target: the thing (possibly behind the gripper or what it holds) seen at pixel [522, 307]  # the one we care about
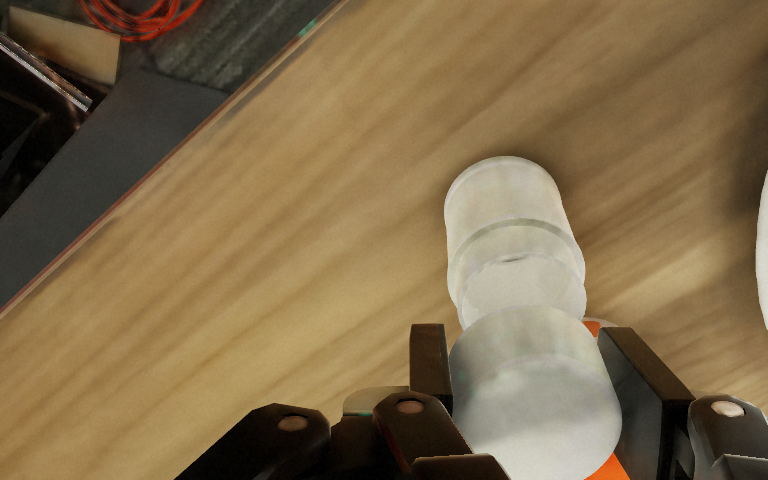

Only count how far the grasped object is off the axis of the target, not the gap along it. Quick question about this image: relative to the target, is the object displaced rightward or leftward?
It's displaced leftward.

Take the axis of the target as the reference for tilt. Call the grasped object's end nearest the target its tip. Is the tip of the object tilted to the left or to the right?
The tip is tilted to the left.

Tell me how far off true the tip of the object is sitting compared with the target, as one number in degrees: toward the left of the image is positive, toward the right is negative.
2°

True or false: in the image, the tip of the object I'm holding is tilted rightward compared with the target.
False

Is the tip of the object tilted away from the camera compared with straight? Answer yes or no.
yes

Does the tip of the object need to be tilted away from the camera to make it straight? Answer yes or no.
no

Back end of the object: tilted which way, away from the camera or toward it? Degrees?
Toward the camera, 4°

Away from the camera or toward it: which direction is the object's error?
Away from the camera.

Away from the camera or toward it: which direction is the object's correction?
Toward the camera.
